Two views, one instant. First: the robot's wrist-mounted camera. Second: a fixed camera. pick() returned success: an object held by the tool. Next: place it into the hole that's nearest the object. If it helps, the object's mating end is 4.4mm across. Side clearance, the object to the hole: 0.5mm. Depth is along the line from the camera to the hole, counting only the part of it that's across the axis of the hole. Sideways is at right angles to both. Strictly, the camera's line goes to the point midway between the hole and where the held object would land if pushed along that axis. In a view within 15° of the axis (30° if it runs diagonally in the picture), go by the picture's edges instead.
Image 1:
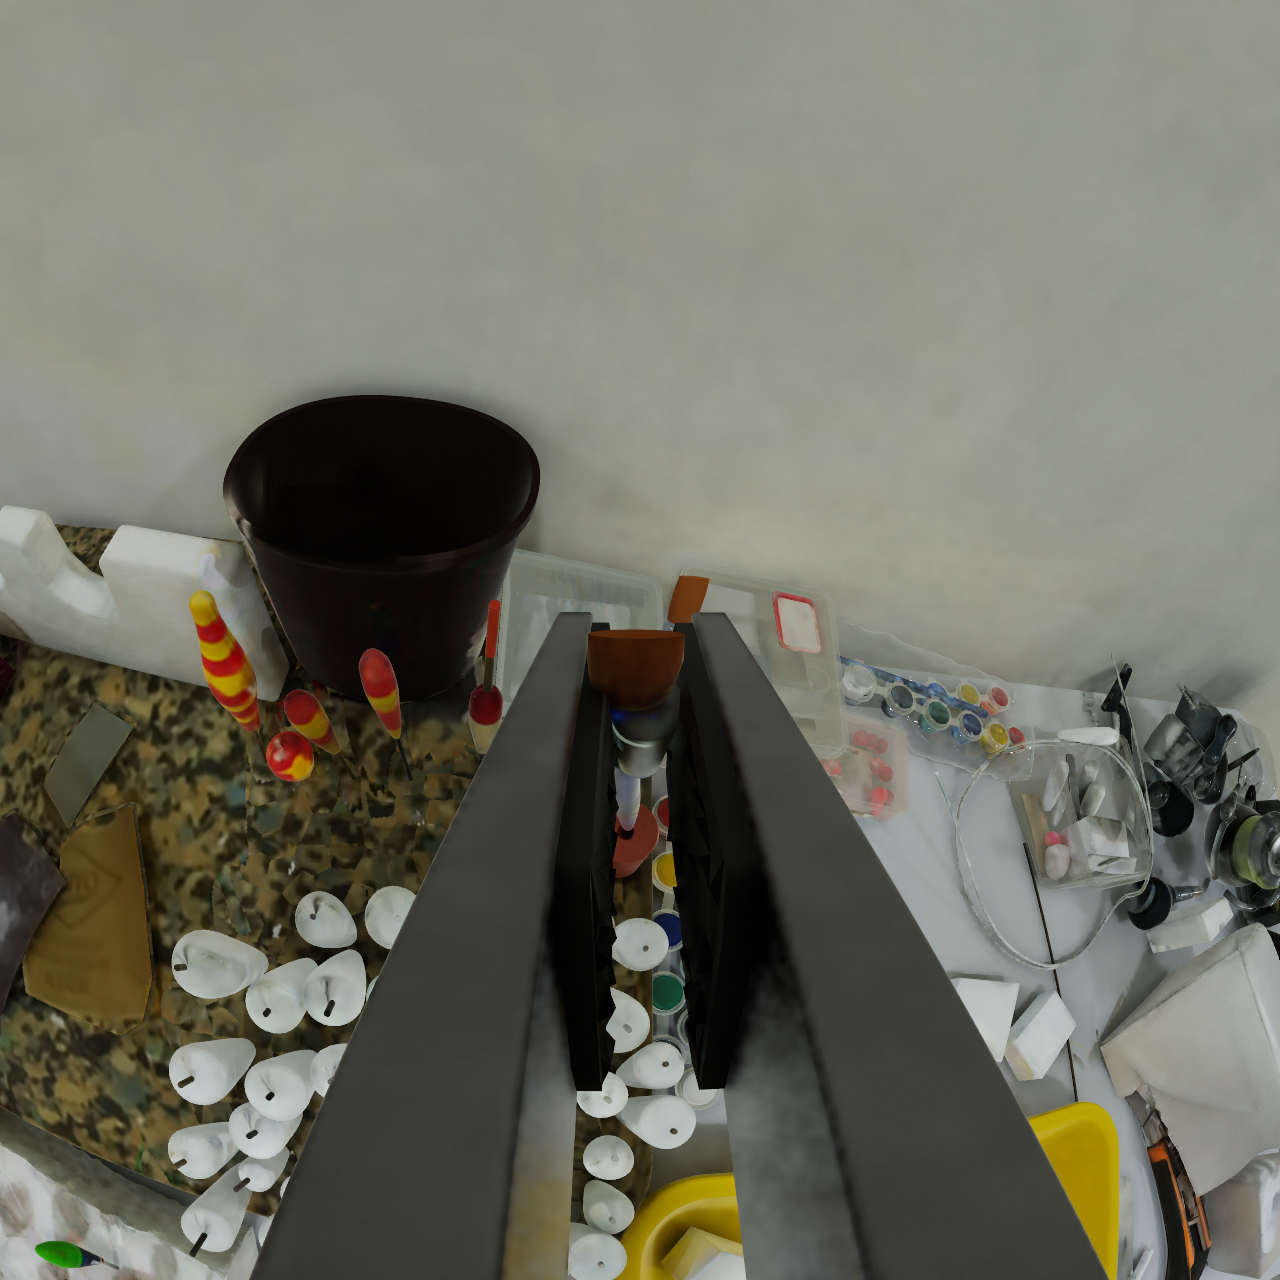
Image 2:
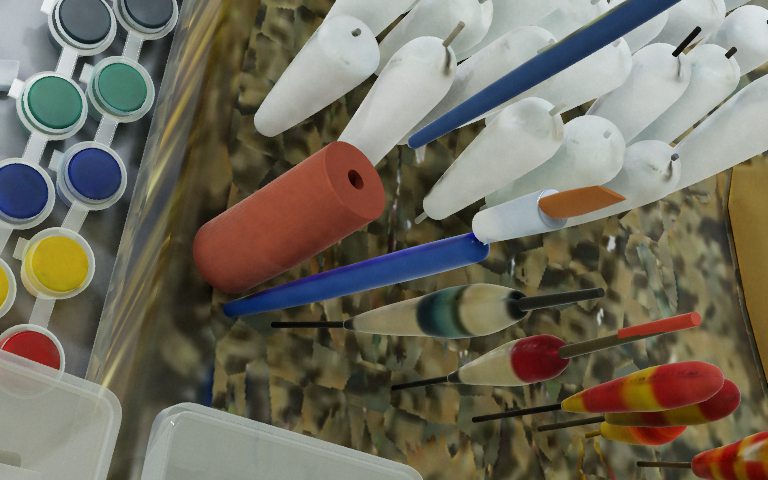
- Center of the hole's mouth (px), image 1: (625, 831)
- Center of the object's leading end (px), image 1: (627, 825)
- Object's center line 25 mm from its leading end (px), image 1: (627, 816)
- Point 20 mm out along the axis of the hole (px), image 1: (621, 831)
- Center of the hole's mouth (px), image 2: (355, 179)
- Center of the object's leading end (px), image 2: (409, 145)
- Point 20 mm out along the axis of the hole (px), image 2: (419, 140)
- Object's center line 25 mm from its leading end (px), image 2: (492, 95)
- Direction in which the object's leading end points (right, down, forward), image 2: [-0.70, 0.38, 0.61]
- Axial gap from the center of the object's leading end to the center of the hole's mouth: 18.6 mm
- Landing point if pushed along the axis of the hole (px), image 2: (350, 181)
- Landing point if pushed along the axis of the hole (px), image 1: (631, 826)

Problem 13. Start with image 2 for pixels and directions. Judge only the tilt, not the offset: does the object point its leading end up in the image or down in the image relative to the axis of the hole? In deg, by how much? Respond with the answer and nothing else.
1° up

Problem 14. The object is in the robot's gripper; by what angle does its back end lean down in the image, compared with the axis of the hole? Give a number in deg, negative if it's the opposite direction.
1

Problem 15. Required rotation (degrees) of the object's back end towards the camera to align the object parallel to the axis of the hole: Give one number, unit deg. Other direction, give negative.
-5

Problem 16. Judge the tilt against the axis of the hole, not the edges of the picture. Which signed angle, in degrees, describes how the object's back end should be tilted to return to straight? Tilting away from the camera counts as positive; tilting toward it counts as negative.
+5°

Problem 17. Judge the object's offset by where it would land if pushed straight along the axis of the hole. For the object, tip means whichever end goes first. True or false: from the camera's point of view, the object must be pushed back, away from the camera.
True

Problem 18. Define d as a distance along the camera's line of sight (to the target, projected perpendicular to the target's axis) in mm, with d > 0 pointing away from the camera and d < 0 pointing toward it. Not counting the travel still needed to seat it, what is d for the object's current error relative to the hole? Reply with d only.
-2.5
